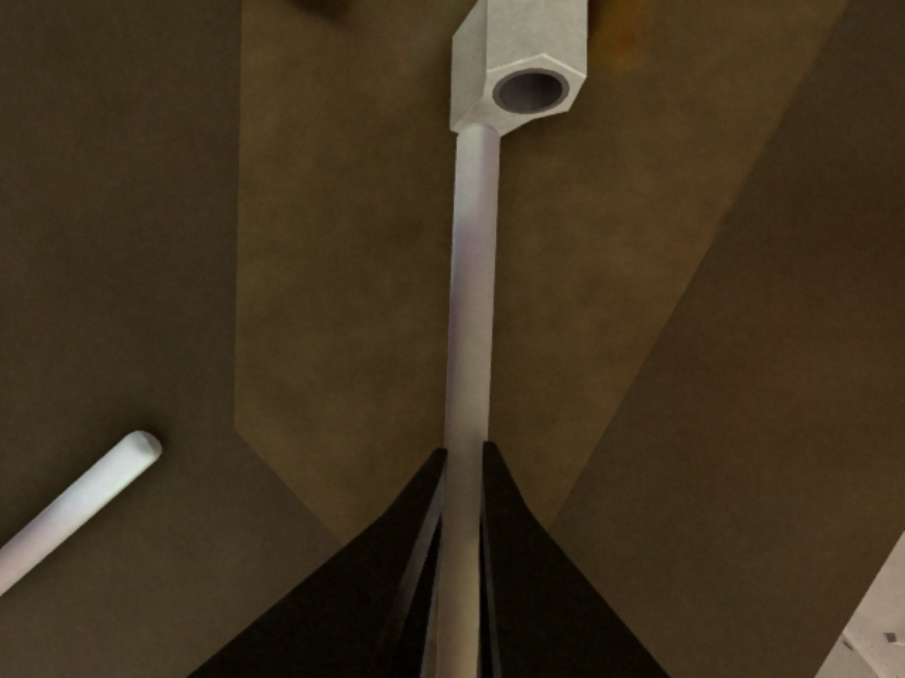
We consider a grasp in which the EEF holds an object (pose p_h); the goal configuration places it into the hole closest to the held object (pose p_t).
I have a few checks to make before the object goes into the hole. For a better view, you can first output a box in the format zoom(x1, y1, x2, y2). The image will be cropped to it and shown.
zoom(390, 30, 640, 280)
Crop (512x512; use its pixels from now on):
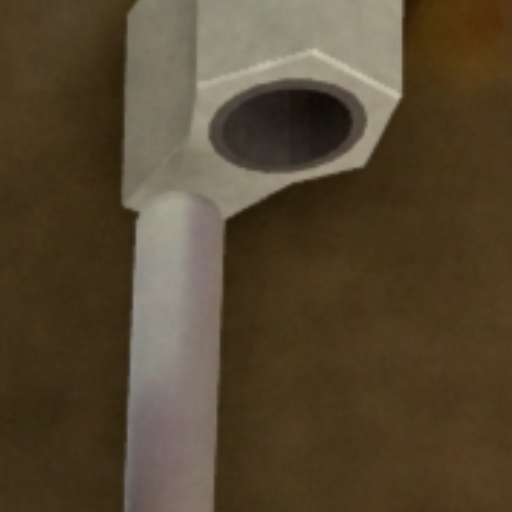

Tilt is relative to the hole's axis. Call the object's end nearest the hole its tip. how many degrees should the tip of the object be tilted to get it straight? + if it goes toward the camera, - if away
+5°

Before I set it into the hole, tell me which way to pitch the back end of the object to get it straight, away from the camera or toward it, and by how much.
Away from the camera by 5°

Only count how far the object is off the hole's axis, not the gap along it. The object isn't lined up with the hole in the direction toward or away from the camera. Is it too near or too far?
Too far

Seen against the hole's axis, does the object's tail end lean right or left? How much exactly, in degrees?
Left, 1 degree

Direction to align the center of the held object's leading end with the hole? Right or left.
Right
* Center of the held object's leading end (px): [180, 210]
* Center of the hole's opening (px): [286, 129]
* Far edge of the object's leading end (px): [182, 234]
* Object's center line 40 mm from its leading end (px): [169, 495]
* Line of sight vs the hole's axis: 58 degrees
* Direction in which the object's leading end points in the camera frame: [0.05, -0.99, 0.14]
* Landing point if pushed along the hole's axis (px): [182, 145]
